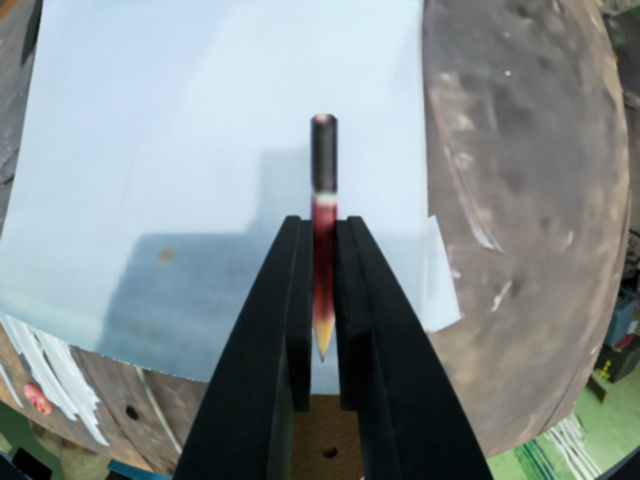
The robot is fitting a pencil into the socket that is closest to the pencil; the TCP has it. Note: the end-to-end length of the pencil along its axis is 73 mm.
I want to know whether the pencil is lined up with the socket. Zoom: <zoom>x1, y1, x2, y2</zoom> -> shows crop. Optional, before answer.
<zoom>220, 180, 520, 480</zoom>
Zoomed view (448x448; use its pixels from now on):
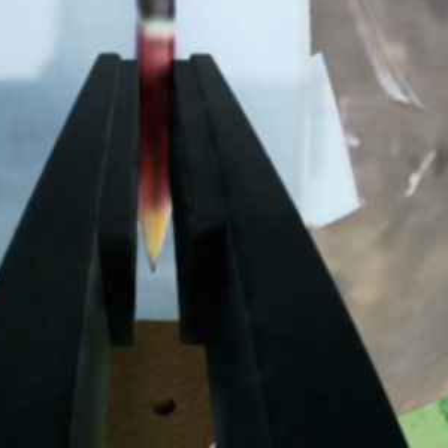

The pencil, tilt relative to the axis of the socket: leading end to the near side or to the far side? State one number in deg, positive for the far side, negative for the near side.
0

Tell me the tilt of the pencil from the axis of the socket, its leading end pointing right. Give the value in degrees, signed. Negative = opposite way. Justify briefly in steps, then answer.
Leading end at [153, 272]
50 mm back along its center line: [155, 32]
If it were straight, that would be at [132, 33]
The difference has a component of 23.3 px right
At about 5.74 px/mm, that's 23.3 / 5.74 = 4.1 mm
Its back end leans asin(4.1 / 50) = 5° that way, so its leading end points left
Final answer: -5

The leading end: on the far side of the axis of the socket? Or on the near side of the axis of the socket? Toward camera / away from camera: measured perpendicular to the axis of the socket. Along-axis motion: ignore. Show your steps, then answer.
Leading end at [153, 272], socket at [163, 406]
Gap along the axis ≈ 53.8 mm
Pushed straight in, it lands at [166, 409]
Its miss has a component of 3.5 px to the near side
Scale that way ≈ 2.63 px/mm
Offset = 3.5 / 2.63 = 1.3 mm
Final answer: near side

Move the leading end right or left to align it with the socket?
left

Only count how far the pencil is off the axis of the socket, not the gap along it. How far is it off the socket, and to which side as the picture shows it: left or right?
0.7 mm to the right
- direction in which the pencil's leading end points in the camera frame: [-0.01, 0.98, 0.21]
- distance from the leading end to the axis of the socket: 1.5 mm
